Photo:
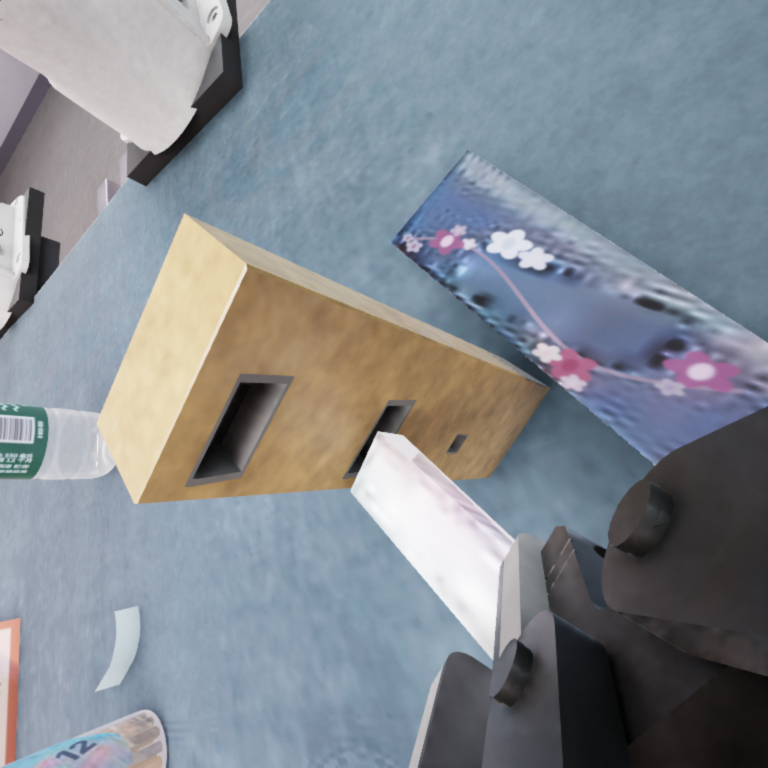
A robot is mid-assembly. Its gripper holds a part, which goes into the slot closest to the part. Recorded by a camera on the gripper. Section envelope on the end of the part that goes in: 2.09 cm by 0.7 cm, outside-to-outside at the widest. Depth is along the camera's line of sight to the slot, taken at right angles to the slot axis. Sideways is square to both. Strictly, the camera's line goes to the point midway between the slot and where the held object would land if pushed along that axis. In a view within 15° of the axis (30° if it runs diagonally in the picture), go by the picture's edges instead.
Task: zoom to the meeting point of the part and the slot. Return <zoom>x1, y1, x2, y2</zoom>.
<zoom>220, 320, 570, 670</zoom>
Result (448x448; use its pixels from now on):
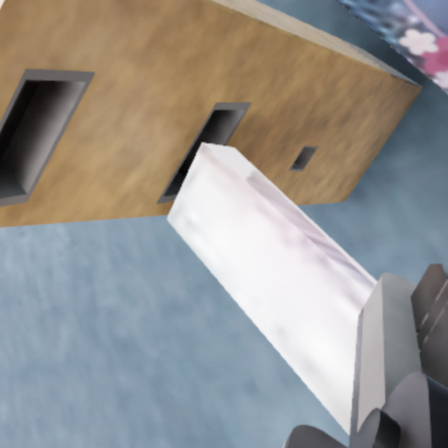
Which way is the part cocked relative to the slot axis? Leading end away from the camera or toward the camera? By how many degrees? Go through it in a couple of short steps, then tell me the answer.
If it were straight, the part would be seen about 61° from end-on
It's seen about 45° from end-on
Its back end leans 61 - 45 = 16° toward the camera, so its leading end points away from the camera
Answer: Away, 16°
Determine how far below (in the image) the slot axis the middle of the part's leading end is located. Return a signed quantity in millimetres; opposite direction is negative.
5.9
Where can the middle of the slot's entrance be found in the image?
[204, 152]
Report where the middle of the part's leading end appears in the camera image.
[196, 181]
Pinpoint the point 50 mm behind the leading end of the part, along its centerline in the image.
[351, 346]
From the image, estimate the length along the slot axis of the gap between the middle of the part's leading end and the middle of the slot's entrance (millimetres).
4.1 mm
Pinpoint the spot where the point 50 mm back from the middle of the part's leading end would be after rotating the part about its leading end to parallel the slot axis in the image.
[373, 359]
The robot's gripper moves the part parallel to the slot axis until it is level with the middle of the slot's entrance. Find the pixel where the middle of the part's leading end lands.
[185, 170]
